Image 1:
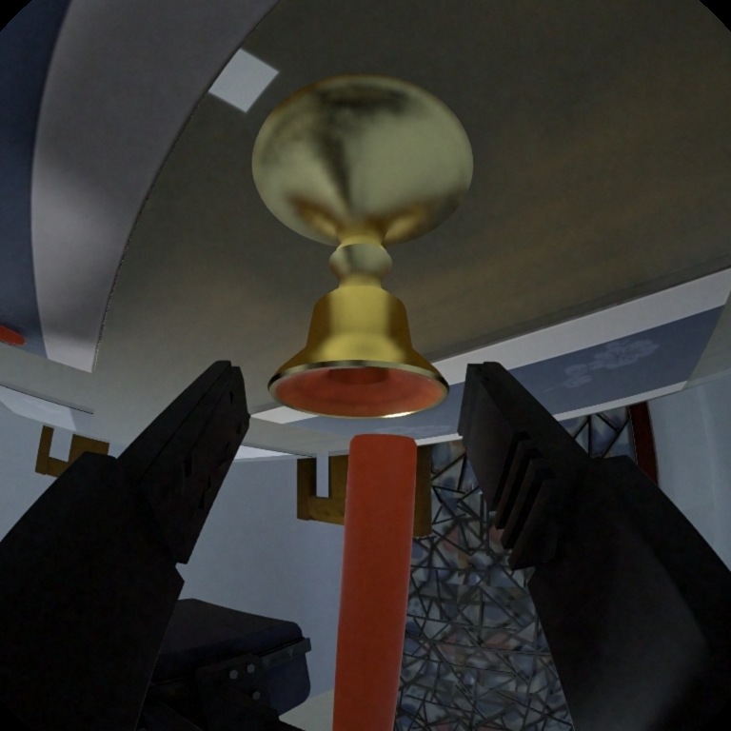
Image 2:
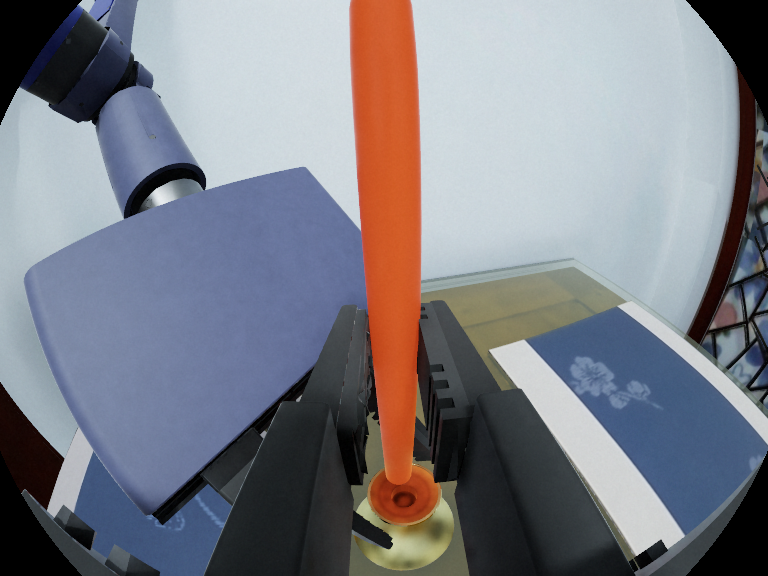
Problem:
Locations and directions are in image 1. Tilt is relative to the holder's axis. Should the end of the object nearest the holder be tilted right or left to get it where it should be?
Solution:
left

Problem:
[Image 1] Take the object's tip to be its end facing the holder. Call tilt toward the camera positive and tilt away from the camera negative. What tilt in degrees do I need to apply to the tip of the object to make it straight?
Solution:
-2°

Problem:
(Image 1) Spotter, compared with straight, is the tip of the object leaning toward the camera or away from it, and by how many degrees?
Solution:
Toward the camera, 2°

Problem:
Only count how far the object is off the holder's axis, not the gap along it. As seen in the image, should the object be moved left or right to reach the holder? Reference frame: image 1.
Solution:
Left

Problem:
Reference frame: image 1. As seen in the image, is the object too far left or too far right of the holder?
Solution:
Too far right

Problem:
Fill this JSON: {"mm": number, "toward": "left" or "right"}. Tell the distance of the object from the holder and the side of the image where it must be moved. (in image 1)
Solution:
{"mm": 5, "toward": "left"}

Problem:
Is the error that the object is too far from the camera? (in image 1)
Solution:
No

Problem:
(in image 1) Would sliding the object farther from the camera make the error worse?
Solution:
No
